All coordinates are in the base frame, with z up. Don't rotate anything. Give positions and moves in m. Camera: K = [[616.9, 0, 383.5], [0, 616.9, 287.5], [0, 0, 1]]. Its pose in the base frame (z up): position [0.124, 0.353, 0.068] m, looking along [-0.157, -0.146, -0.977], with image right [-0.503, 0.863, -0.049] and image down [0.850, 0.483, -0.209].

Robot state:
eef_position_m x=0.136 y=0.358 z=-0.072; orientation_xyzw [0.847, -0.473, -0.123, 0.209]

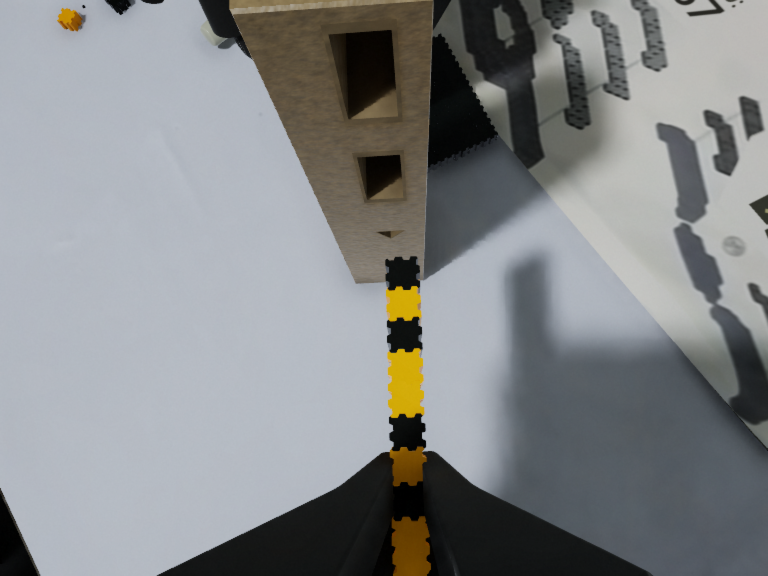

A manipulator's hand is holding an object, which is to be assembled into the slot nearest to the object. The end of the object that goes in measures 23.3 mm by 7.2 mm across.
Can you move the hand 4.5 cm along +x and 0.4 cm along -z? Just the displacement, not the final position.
x=0.045 y=0.000 z=-0.004

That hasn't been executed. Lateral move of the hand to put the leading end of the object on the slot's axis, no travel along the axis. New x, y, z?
x=0.138 y=0.355 z=-0.067
